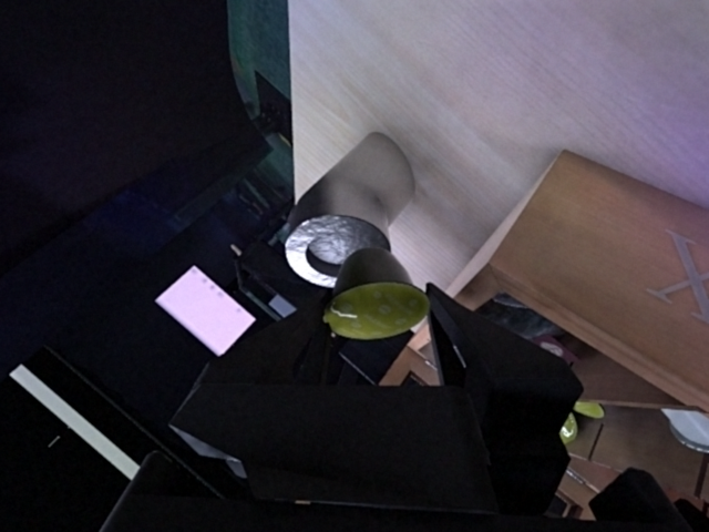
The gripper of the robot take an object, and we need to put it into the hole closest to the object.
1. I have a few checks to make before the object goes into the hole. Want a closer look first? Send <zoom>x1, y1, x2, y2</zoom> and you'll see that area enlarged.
<zoom>260, 180, 480, 400</zoom>
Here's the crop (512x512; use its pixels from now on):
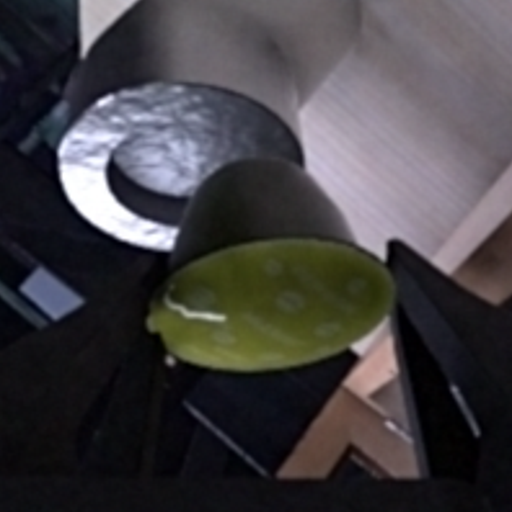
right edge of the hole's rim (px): (262, 179)
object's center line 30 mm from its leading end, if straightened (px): (259, 295)
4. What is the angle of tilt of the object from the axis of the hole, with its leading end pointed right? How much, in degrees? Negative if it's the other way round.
-4
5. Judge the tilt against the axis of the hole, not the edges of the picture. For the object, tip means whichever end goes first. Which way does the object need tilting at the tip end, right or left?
Right
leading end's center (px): (253, 193)
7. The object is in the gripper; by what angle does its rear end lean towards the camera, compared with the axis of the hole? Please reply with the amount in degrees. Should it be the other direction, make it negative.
0
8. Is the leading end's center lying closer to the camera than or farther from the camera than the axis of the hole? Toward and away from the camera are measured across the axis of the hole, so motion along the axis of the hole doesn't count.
closer
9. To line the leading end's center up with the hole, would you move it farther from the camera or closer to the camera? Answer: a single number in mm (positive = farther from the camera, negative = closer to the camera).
14
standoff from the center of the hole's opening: 18 mm
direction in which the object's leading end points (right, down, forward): [-0.08, -0.76, 0.65]
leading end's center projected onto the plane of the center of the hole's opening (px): (250, 144)
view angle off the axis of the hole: 48°
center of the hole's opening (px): (183, 180)
